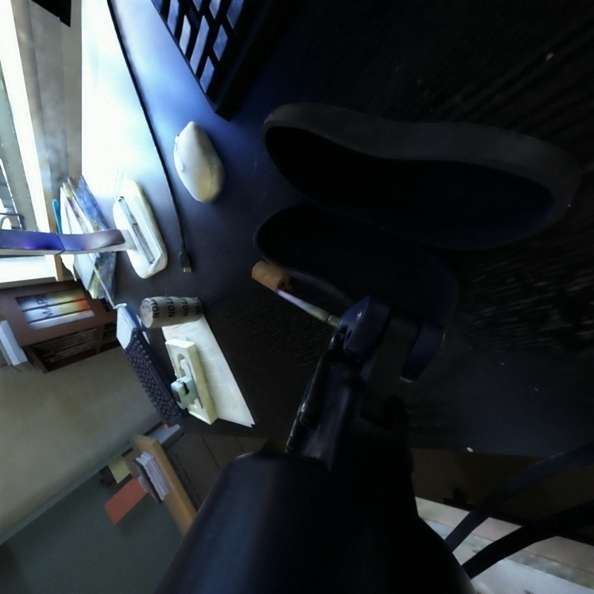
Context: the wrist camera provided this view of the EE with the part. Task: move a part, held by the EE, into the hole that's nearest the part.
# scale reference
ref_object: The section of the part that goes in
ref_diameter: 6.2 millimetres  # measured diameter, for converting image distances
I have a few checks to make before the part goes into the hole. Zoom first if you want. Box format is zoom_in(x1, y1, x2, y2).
zoom_in(240, 240, 340, 340)
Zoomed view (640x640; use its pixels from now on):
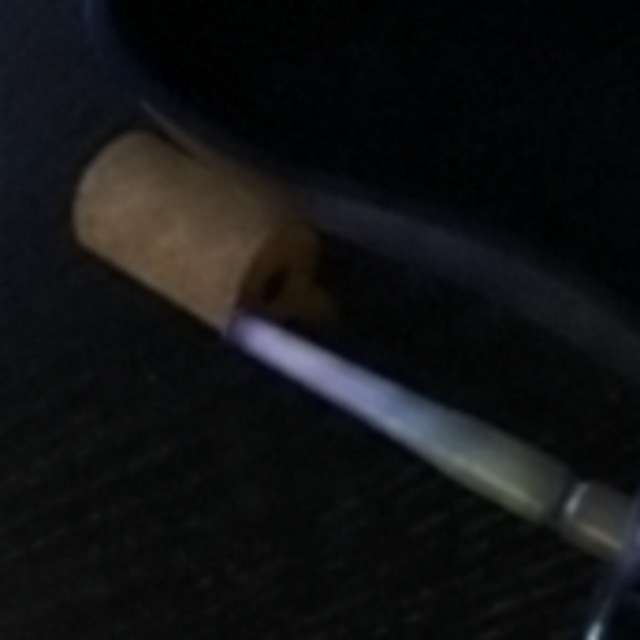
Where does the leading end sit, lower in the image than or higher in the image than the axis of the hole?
lower
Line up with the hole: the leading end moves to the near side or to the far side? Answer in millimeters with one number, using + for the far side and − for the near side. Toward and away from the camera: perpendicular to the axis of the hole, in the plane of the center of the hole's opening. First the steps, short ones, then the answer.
Leading end at [234, 325], hole at [276, 284]
Gap along the axis ≈ 1.2 mm
Pushed straight in, it lands at [229, 322]
Its miss has a component of 20.6 px to the near side
Scale that way ≈ 2.75 px/mm
Offset = 20.6 / 2.75 = 7.5 mm
So: +7.5
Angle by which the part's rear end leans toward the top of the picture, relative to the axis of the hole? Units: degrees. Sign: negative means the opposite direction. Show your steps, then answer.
Leading end at [234, 325]
50 mm back along its center line: [502, 468]
If it were straight, that would be at [489, 483]
The difference has a component of 18.6 px toward the top of the picture
At about 6.67 px/mm, that's 18.6 / 6.67 = 2.8 mm
Its rear end leans asin(2.8 / 50) = 3° that way, so its leading end points toward the bottom of the picture
So: +3
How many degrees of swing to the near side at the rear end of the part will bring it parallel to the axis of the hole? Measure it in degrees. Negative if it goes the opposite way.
+3
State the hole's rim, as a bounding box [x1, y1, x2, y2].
[260, 262, 291, 305]
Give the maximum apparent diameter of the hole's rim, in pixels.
47
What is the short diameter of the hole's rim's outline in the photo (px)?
21
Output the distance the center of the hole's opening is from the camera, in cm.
20.1 cm
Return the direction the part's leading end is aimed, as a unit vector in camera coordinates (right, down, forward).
[-0.84, -0.44, 0.31]
